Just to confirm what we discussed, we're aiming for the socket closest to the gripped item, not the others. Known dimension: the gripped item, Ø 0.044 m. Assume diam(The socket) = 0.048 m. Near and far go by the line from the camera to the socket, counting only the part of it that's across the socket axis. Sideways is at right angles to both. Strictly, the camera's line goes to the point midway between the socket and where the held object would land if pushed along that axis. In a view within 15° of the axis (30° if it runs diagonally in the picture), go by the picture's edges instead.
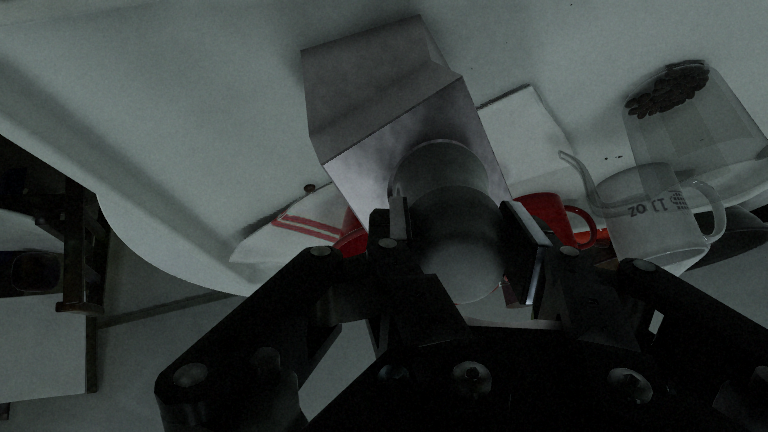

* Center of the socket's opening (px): [434, 186]
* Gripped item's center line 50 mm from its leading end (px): [454, 241]
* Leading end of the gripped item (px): [439, 187]
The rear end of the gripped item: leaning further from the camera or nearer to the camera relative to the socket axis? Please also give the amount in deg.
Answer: Nearer, 12 degrees
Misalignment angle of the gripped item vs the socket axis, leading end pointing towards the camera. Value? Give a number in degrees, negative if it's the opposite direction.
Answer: -12
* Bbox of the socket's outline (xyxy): [387, 139, 479, 229]
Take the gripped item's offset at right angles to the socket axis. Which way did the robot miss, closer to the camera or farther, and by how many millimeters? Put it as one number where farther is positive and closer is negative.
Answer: -4 mm
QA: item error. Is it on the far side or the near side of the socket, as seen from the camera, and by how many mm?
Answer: Near side, 4 mm
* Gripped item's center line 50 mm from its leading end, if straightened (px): [490, 243]
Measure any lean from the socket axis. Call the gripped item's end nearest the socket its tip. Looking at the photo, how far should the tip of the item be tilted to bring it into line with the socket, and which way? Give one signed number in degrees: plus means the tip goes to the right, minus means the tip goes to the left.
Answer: -11°
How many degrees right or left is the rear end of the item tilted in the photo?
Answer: 11° left.
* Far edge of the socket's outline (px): [460, 215]
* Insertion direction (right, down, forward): [-0.27, -0.47, 0.84]
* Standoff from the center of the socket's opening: 9 mm
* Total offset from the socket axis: 4 mm
